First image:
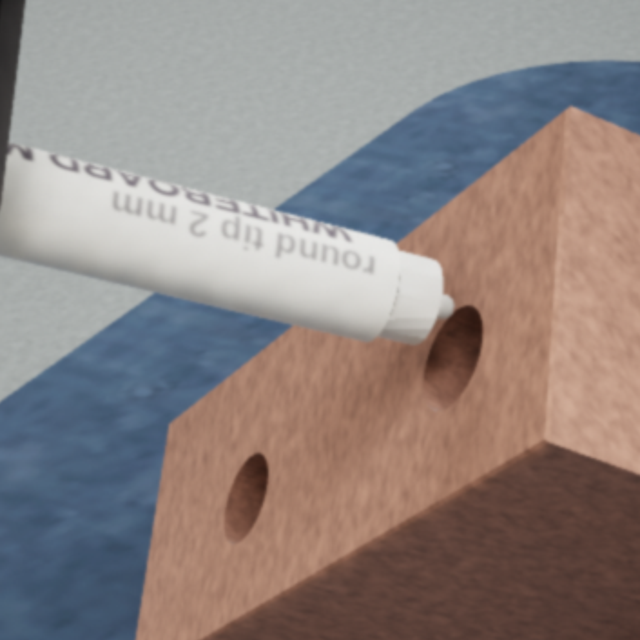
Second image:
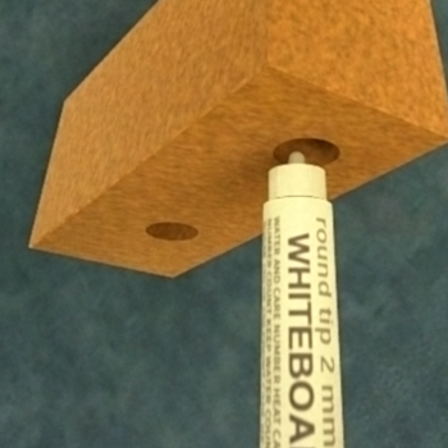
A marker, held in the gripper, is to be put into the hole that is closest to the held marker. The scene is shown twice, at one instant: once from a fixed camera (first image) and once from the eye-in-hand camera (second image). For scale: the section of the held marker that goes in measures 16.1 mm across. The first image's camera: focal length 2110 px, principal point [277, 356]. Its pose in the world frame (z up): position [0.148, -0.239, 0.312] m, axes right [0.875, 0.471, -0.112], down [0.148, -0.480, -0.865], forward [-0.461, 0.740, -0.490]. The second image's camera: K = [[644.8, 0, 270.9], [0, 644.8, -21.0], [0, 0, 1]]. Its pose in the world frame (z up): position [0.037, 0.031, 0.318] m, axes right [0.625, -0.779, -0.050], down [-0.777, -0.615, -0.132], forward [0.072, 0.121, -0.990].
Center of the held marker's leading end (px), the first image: [453, 309]
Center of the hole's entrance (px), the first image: [452, 358]
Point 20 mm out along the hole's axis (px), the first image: [341, 317]
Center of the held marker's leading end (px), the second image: [296, 152]
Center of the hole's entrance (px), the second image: [306, 153]
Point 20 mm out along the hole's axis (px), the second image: [308, 232]
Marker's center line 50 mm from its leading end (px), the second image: [300, 393]
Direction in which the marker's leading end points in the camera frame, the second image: [0.00, -0.83, 0.56]
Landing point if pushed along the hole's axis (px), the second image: [296, 141]
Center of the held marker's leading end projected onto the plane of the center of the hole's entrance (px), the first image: [468, 315]

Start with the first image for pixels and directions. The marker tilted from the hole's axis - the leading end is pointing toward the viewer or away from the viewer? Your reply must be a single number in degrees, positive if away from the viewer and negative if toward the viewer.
-2

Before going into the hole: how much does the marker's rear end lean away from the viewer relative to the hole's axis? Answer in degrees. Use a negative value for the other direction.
2

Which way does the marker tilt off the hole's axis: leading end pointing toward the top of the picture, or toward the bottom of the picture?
Up

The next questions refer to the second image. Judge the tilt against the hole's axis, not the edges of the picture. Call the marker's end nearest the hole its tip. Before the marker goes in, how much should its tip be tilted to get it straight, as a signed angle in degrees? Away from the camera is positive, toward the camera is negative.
+7°

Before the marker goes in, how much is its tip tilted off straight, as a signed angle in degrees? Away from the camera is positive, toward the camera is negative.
-7°
